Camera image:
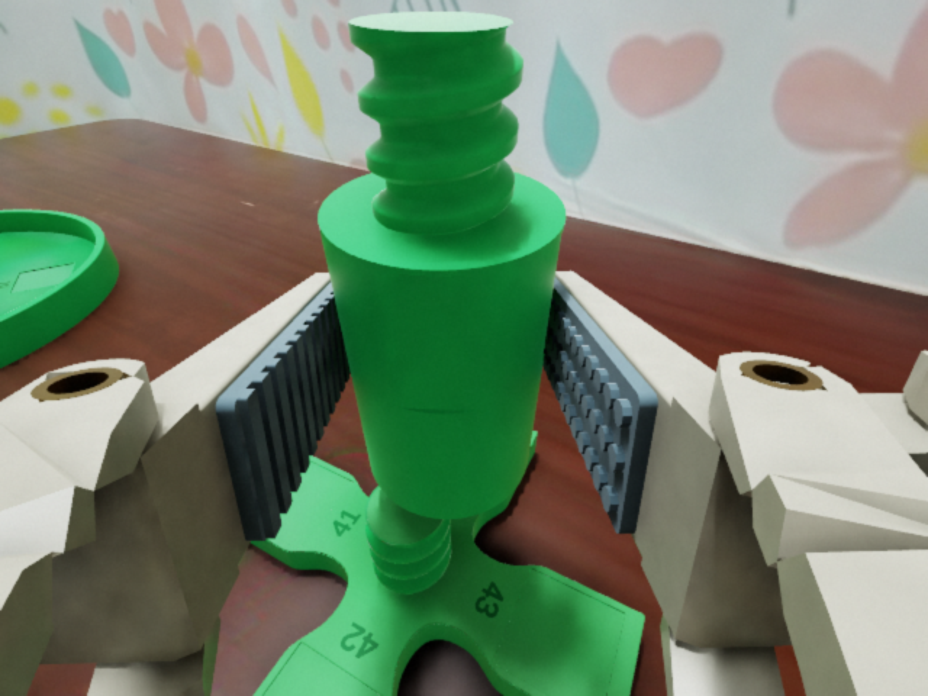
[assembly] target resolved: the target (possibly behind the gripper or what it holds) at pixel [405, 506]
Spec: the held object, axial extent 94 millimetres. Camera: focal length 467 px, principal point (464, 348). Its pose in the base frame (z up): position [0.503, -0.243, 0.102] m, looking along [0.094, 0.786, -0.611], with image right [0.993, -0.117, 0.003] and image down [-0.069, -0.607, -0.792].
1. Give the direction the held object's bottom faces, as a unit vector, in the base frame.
[0.01, 0.06, -1.00]
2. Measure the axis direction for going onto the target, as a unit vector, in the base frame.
[0.00, 0.00, -1.00]
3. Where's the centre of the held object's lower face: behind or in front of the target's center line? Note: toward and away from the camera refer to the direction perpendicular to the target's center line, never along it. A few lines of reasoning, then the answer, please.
Bottom at (449, 445), target at (405, 506)
Gap along the axis ≈ 14.1 mm
Pushed straight on, it lands at (450, 478)
Its miss has a component of 23.2 px away from the viewer
Scale that way ≈ 3.07 px/mm
Offset = 23.2 / 3.07 = 7.6 mm
So: behind
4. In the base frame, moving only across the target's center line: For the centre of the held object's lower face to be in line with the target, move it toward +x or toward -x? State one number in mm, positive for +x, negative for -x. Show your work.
Move to the right ≈ -12.9 mm, along [1.00, 0.00, 0.00]
Move away from the viewer ≈ -7.5 mm, along [0.00, 1.00, 0.00]
x: -12.9 × 1.0 + -7.5 × 0.0 = -12.9 mm
So: -12.9
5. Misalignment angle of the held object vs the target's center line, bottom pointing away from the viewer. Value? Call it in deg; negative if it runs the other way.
+3
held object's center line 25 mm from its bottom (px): (447, 379)
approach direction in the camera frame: [0.00, 0.79, 0.61]
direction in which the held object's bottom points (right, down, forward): [0.00, 0.76, 0.66]
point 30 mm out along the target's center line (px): (395, 430)
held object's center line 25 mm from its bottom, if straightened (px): (447, 374)
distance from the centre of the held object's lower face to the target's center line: 14.9 mm
